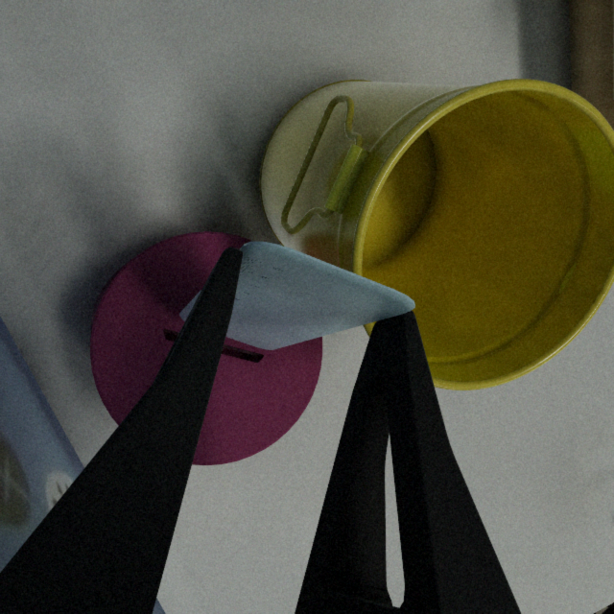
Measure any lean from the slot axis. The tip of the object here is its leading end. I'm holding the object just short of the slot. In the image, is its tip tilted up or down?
Down
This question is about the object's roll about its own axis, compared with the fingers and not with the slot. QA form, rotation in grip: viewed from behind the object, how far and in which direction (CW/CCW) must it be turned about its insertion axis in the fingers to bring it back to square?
2° CCW
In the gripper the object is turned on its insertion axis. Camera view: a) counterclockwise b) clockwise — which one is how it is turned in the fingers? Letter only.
b
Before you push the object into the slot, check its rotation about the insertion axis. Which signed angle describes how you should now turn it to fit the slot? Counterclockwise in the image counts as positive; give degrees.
+4°
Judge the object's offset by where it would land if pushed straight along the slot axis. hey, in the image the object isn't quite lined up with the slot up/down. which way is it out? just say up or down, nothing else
up
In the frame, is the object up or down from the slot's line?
It's up from the line in the frame.
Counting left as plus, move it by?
2.8 mm
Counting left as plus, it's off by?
-2.8 mm
